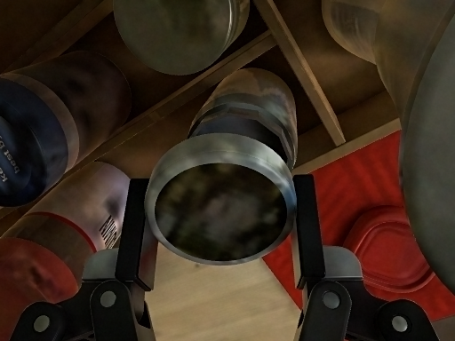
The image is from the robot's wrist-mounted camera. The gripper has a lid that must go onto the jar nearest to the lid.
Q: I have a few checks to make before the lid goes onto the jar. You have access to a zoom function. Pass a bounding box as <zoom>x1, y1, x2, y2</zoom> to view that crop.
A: <zoom>100, 40, 330, 270</zoom>
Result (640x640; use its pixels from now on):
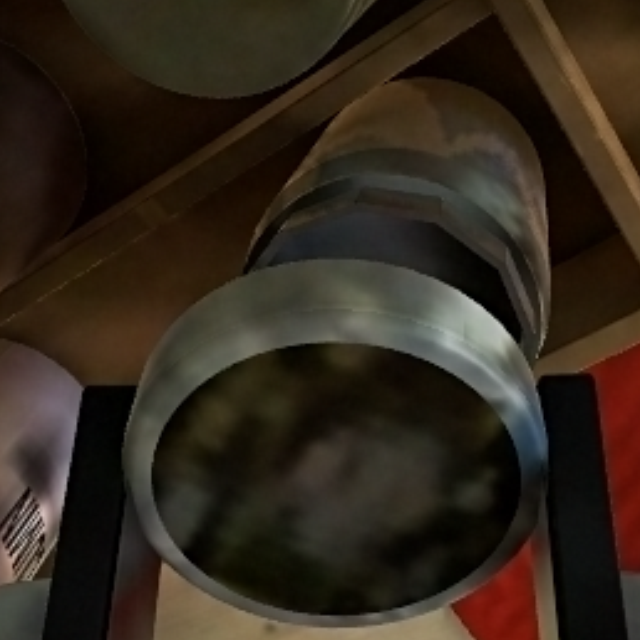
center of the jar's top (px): (380, 347)
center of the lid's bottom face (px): (338, 431)
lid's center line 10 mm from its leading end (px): (338, 482)
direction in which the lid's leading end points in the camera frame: [0.00, -0.60, 0.80]
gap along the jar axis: 2.92 cm
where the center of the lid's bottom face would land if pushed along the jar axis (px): (367, 337)
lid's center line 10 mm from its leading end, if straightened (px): (326, 472)
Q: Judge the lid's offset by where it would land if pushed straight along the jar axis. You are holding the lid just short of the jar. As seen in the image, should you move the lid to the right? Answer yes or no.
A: Yes
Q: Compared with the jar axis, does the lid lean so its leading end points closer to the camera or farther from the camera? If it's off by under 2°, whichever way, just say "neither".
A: closer
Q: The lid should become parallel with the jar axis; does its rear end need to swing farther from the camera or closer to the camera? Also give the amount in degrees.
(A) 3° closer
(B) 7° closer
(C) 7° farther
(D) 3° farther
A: B
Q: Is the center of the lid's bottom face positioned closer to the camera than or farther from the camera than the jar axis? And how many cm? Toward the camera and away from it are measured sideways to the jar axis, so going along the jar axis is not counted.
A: closer, 0.12 cm
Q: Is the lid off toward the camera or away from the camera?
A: toward the camera
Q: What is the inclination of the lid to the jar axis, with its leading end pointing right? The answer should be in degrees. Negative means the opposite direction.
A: -10
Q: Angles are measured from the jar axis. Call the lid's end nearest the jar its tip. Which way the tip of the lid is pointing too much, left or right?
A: It points too much to the left.
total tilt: 13°
